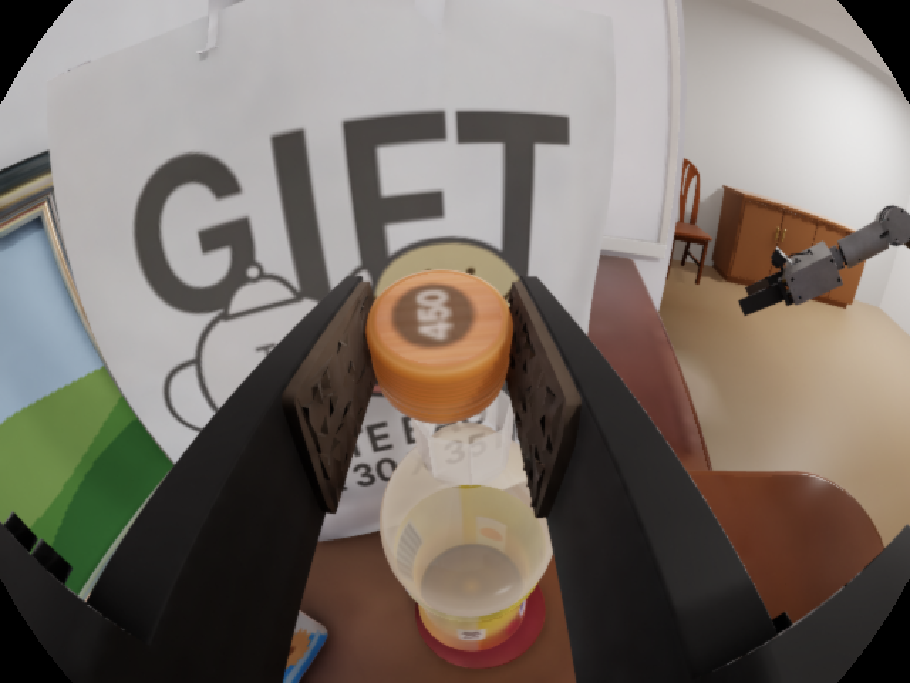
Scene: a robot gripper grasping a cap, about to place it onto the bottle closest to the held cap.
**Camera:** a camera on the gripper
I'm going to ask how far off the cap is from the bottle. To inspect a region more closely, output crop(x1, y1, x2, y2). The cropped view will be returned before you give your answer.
crop(340, 260, 590, 510)
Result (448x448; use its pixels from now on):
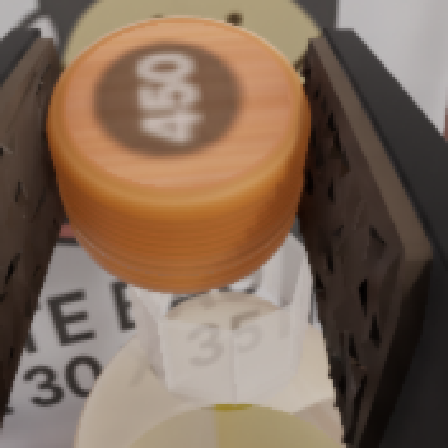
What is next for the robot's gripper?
Swing the cap's back end 18 degrees away from the camera, pivoting on its lower end. Move the cap 4.7 mm right and 5.0 mm towards the camera. Then slide it straight on.
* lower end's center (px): (181, 190)
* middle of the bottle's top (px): (221, 267)
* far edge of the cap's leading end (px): (178, 104)
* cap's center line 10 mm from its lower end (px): (179, 143)
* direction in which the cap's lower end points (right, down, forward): [0.00, 0.63, 0.78]
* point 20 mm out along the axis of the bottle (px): (215, 147)
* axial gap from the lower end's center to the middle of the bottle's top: 10.2 mm
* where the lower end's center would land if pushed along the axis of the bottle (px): (186, 245)
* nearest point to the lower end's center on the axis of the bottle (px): (218, 210)
